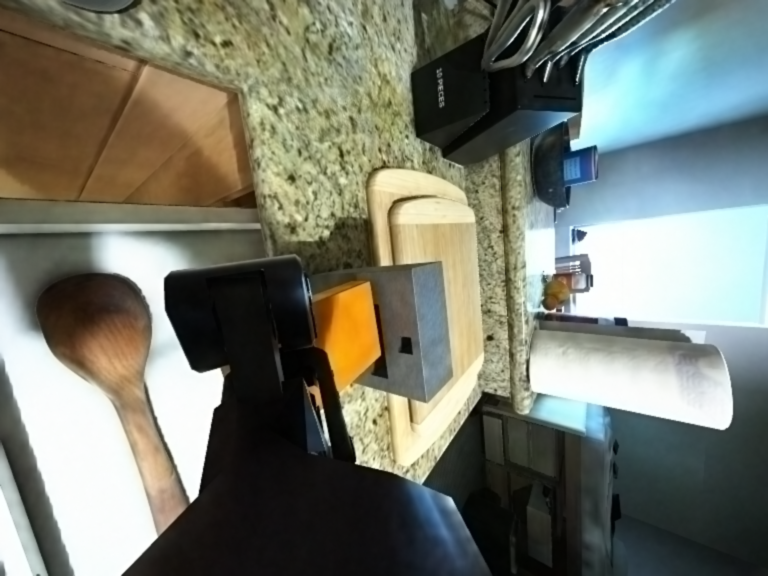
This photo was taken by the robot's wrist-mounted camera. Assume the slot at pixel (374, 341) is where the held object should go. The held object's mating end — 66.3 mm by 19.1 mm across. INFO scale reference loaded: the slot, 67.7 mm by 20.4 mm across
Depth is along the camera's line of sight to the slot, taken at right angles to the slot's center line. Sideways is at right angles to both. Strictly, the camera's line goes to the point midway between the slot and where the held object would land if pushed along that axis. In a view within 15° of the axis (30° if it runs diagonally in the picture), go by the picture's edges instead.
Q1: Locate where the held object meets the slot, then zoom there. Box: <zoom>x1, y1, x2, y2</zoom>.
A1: <zoom>230, 220, 470, 460</zoom>
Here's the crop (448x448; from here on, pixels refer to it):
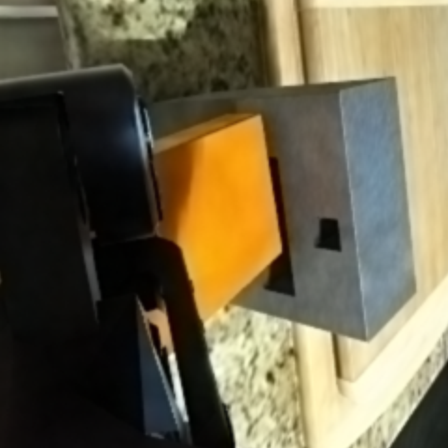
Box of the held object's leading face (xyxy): [227, 113, 283, 251]
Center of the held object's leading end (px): (255, 183)
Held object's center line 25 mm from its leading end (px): (222, 204)
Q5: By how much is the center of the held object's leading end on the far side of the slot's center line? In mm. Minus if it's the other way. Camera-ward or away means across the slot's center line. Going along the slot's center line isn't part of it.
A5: -11.4
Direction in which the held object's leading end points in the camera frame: [0.49, -0.25, 0.83]
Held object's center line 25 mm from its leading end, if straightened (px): (216, 199)
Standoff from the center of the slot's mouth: 8.5 mm
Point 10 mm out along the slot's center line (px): (256, 233)
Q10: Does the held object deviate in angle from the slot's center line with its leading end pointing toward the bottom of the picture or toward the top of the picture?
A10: Up
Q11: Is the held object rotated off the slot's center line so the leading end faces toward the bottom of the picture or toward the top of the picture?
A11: Up
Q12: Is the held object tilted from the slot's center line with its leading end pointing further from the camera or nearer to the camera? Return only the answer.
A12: Further
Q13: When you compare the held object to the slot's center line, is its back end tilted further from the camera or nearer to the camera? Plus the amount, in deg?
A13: 5 degrees nearer
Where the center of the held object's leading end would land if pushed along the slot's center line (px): (267, 178)
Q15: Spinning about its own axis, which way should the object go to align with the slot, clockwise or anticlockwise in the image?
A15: It should go anticlockwise.
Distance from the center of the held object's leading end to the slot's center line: 23.6 mm
